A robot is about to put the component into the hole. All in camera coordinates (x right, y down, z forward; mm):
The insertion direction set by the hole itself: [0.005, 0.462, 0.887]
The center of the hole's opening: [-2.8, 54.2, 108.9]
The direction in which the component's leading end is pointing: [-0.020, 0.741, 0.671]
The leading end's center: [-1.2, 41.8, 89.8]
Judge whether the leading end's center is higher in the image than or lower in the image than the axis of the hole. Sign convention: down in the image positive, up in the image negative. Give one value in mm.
-2.2

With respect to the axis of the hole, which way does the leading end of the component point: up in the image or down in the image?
down

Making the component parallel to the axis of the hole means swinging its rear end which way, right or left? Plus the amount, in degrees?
1° left

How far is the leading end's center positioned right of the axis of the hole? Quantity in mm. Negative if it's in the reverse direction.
1.7
